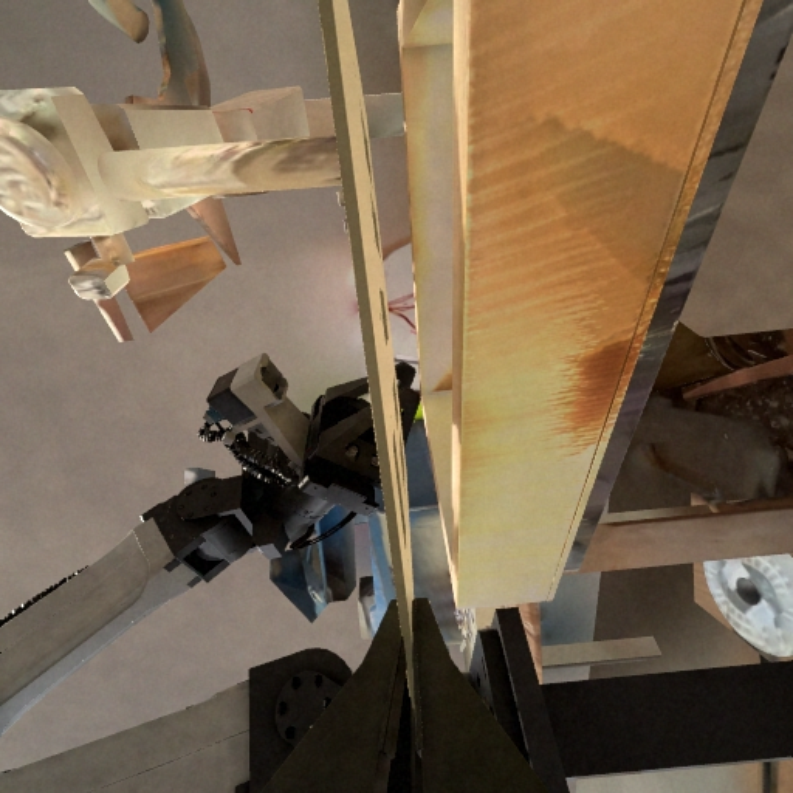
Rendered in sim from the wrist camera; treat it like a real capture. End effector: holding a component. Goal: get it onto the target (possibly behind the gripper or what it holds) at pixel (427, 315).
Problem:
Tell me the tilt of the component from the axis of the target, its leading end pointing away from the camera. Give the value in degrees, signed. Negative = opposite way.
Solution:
-1
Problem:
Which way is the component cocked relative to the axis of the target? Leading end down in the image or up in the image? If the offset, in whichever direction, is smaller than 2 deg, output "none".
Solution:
none
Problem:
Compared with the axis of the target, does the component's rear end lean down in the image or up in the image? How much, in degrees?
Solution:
down, 1 deg
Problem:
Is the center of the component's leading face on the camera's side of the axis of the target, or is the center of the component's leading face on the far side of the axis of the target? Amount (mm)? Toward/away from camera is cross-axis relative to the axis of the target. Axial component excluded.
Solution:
Can't tell exactly from this view: probably between 35 mm to the camera's side and 4 mm to the camera's side. A closer look or another angle would help.
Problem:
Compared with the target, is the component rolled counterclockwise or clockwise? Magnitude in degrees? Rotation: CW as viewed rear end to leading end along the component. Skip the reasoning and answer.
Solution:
counterclockwise, 23 deg
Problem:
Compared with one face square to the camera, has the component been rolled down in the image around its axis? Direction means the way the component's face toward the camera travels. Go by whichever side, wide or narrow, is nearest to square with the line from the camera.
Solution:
yes
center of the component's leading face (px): (385, 319)
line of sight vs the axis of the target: 85 deg
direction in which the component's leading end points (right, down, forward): [0.99, -0.11, -0.03]
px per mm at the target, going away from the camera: 0.2
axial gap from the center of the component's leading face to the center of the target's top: 18 mm
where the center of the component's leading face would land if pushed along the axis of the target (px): (428, 315)
